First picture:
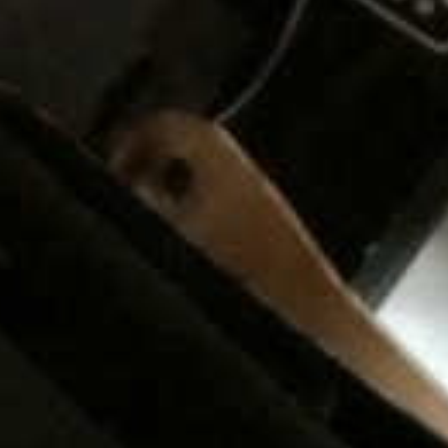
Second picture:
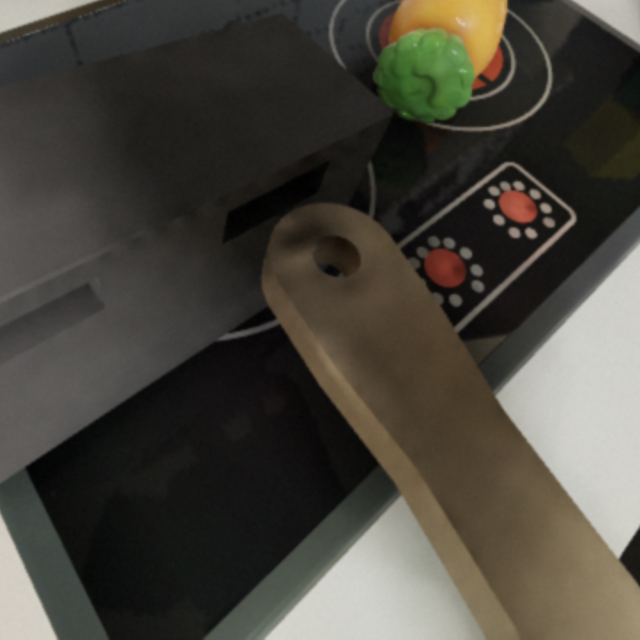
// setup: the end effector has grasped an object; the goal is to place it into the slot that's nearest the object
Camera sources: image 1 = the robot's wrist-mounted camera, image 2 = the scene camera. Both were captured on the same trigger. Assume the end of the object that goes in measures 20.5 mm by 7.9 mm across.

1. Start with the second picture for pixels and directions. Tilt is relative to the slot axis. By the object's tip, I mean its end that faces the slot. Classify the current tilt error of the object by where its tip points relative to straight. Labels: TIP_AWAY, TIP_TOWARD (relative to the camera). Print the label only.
TIP_AWAY
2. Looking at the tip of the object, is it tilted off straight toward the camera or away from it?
Away
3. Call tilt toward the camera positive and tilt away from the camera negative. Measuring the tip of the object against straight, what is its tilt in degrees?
-8.0°
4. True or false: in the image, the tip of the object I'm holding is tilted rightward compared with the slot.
True
